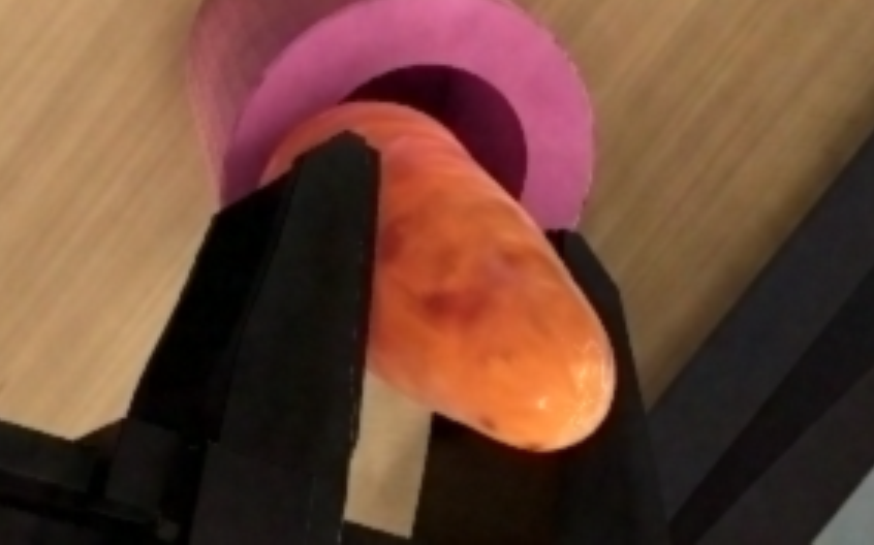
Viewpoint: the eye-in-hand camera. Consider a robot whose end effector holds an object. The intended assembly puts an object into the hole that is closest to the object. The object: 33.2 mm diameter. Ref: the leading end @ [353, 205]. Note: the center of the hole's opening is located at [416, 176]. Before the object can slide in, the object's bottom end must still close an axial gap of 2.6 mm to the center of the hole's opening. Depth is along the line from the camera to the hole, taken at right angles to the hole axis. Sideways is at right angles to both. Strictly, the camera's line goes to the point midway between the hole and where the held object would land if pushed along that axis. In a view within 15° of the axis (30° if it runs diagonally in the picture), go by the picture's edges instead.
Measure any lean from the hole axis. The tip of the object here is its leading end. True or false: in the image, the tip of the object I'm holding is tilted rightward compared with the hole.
False
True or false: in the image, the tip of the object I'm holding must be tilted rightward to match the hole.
True
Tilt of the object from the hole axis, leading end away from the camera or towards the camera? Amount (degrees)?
away, 5°
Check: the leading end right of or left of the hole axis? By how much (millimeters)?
left, 10.2 mm
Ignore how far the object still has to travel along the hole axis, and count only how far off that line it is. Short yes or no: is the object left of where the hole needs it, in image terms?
Yes
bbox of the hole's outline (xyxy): [301, 64, 527, 284]
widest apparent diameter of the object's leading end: 220 px
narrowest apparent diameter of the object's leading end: 191 px
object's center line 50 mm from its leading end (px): [533, 362]
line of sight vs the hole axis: 32°
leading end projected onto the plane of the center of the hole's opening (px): [349, 196]
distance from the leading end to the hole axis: 10.7 mm
